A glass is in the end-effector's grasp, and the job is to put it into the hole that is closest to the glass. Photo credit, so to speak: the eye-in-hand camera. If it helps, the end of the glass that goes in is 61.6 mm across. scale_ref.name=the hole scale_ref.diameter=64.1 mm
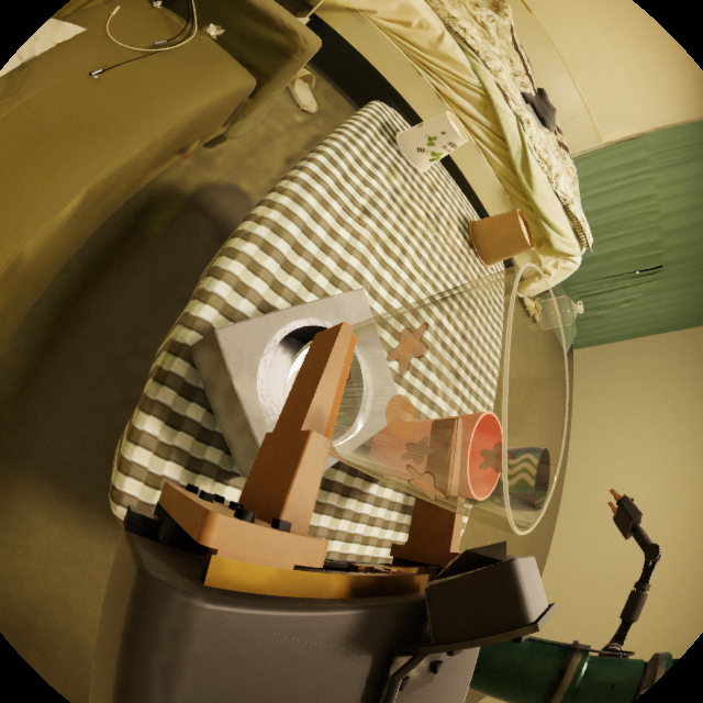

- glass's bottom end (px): [331, 392]
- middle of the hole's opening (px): [319, 385]
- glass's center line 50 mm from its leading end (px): [416, 397]
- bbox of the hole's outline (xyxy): [264, 325, 363, 444]
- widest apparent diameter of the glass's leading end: 111 px
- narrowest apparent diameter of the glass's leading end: 89 px
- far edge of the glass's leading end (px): [371, 390]
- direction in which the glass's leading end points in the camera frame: [-0.66, 0.06, 0.75]
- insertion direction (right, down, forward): [-0.66, 0.13, 0.74]
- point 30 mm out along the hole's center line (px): [357, 382]
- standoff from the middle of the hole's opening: 17 mm
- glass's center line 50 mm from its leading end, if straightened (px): [416, 388]
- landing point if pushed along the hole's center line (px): [311, 393]
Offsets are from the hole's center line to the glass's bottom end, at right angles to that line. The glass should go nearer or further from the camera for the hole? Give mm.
Further, 6 mm.
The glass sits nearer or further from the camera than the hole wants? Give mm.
Nearer, 6 mm.
